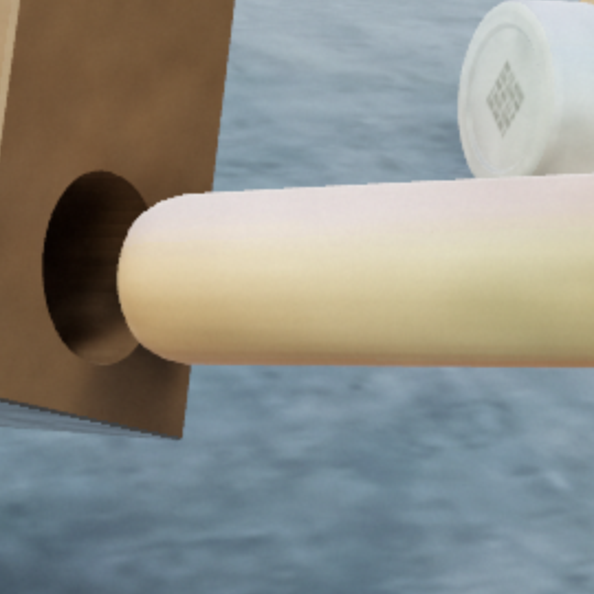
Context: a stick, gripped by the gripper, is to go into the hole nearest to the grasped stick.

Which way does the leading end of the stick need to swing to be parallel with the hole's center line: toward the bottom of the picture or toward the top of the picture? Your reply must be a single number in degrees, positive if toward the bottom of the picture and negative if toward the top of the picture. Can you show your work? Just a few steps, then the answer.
Leading end at (146, 280)
30 mm back along its center line: (451, 276)
If it were straight, that would be at (450, 285)
The difference has a component of 9.7 px toward the top of the picture
At about 12.33 px/mm, that's 9.7 / 12.33 = 0.8 mm
Its rear end leans asin(0.8 / 30) = 2° that way, so its leading end points toward the bottom of the picture
So: -2
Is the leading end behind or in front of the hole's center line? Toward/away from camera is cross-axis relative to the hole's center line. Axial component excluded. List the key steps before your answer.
Leading end at (146, 280), hole at (104, 268)
Gap along the axis ≈ 1.5 mm
Pushed straight in, it lands at (133, 280)
Its miss has a component of 28.9 px away from the viewer
Scale that way ≈ 6.53 px/mm
Offset = 28.9 / 6.53 = 4.4 mm
So: Behind
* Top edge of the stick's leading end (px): (146, 208)
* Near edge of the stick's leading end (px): (104, 280)
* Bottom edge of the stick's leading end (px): (147, 352)
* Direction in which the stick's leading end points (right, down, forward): [-0.85, -0.02, 0.52]
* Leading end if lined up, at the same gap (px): (118, 268)
